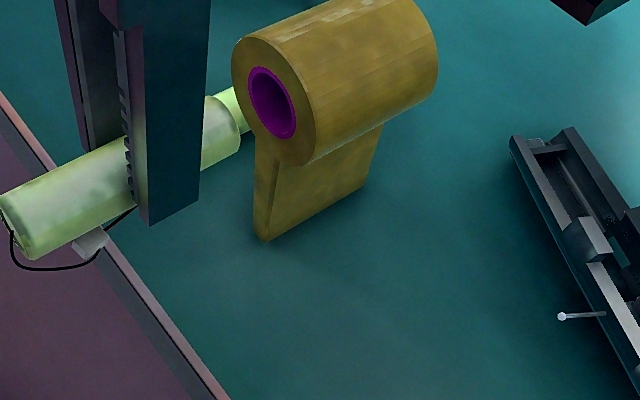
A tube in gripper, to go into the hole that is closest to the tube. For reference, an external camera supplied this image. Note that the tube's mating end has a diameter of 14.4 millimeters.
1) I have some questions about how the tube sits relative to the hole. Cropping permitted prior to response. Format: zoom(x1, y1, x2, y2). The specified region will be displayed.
zoom(0, 0, 360, 360)
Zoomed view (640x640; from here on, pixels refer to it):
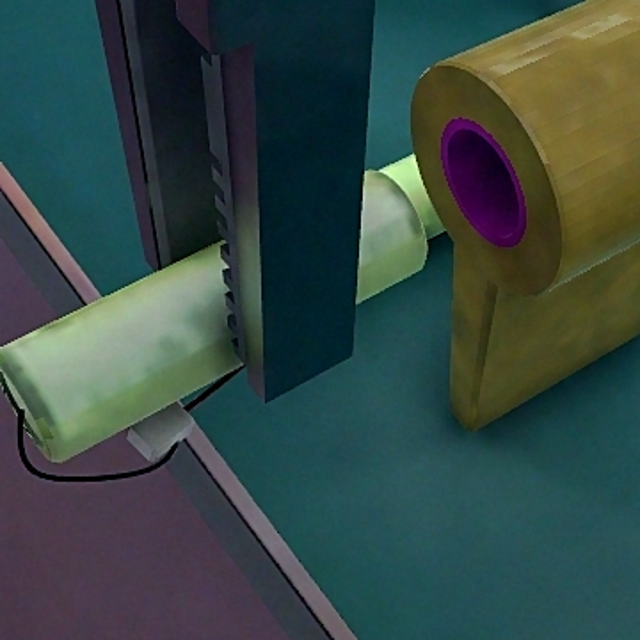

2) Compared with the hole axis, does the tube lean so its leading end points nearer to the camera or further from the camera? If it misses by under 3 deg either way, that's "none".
none

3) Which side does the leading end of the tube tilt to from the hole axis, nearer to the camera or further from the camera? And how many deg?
nearer, 1 deg

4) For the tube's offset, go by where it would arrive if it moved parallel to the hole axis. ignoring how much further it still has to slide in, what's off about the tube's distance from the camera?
it's too far

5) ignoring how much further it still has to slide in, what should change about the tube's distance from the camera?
make it closer

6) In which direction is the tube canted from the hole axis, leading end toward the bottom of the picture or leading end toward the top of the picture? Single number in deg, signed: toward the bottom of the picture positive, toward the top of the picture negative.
-1
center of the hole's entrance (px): (482, 184)
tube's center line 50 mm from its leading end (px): (35, 403)
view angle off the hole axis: 62 deg
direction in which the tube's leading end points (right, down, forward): [0.76, -0.46, 0.45]
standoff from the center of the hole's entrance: 10.5 mm
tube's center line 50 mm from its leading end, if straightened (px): (31, 393)
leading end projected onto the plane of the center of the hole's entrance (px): (464, 186)
